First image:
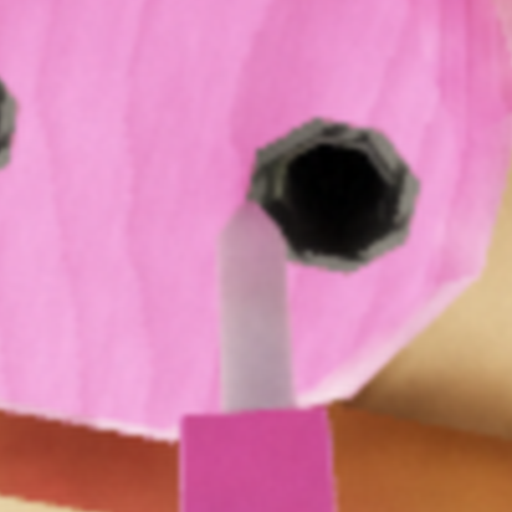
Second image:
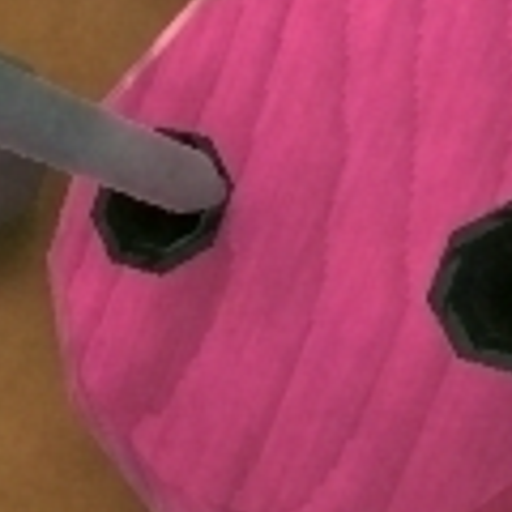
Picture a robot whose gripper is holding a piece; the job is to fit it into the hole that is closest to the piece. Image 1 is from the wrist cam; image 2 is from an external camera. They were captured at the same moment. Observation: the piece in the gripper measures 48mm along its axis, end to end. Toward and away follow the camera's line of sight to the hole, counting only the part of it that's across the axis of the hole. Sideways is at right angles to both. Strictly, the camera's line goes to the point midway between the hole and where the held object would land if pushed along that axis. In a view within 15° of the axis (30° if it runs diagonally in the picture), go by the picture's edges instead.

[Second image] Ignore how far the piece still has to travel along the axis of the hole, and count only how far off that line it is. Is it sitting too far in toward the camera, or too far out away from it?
Too far in toward the camera
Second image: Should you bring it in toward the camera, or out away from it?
Out away from it
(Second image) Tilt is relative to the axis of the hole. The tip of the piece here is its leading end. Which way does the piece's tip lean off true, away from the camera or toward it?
Toward
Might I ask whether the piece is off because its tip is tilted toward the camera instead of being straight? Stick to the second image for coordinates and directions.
Yes
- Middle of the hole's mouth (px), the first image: (332, 197)
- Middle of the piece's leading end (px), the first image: (248, 212)
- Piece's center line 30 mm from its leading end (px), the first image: (264, 501)
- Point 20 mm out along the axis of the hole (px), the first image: (320, 376)
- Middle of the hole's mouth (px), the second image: (158, 201)
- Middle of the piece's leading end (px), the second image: (215, 194)
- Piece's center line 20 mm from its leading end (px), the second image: (42, 122)
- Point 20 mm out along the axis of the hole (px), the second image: (7, 136)
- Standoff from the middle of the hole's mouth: 2 mm
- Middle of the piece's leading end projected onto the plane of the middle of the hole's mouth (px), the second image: (225, 198)
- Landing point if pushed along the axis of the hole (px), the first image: (250, 198)
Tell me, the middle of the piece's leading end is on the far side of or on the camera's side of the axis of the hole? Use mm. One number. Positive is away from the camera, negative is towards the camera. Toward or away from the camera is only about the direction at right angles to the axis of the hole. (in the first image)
1
